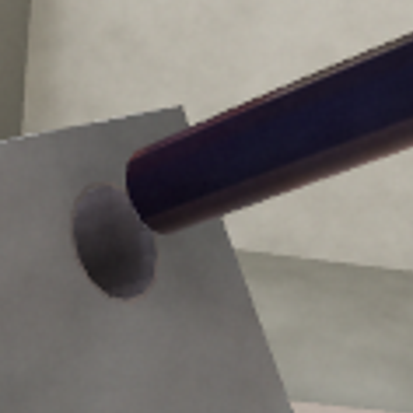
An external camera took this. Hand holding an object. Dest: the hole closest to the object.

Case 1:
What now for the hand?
Shift the object 3.1 mm down in the image. Then push it straight in.
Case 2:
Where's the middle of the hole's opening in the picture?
(116, 242)
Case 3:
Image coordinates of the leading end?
(153, 193)
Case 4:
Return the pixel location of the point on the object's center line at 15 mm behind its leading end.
(290, 138)
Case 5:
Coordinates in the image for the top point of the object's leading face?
(137, 149)
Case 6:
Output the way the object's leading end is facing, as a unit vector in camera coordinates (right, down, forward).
[-0.84, 0.29, 0.47]
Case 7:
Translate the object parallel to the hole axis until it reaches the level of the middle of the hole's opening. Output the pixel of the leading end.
(108, 210)
